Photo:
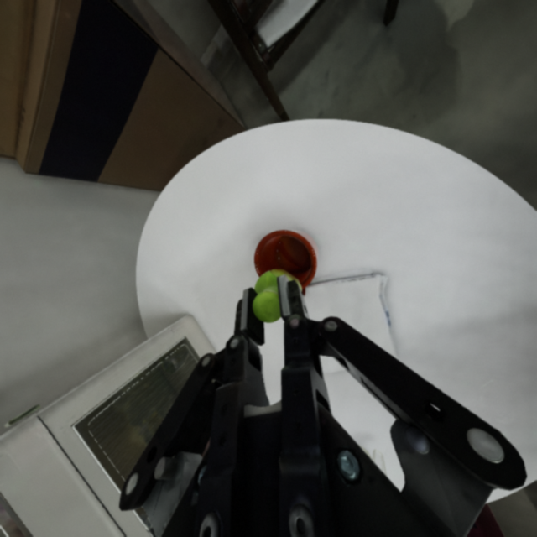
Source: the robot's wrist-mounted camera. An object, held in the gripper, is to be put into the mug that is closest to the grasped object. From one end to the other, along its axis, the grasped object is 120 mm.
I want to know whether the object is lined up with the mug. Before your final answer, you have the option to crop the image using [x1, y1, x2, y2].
[200, 220, 350, 370]
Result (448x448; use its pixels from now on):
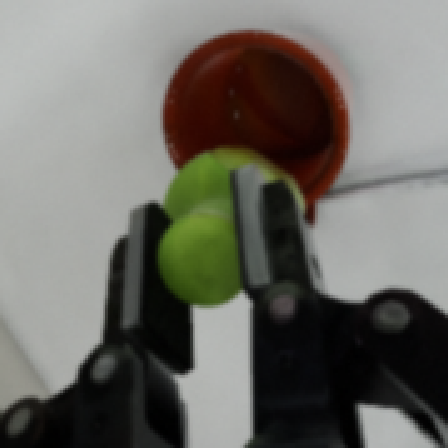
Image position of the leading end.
[257, 182]
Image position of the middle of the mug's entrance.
[248, 130]
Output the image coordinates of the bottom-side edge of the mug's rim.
[246, 211]
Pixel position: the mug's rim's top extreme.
[250, 40]
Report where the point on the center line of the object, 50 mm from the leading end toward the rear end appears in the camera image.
[243, 203]
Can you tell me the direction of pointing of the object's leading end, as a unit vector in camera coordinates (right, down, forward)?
[0.21, -0.07, 0.98]
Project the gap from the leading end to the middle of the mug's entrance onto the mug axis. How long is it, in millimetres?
Hard to tell from this far: roughly 7 to 32 mm. A closer look would settle it.
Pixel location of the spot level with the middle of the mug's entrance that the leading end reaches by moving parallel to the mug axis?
[266, 172]
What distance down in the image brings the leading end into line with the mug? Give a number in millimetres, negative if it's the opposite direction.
-19.6
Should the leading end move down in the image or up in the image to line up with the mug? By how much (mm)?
up, 19.6 mm
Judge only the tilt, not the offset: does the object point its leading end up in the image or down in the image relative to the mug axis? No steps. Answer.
down
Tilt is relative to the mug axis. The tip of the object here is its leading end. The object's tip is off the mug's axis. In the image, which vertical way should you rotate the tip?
Up
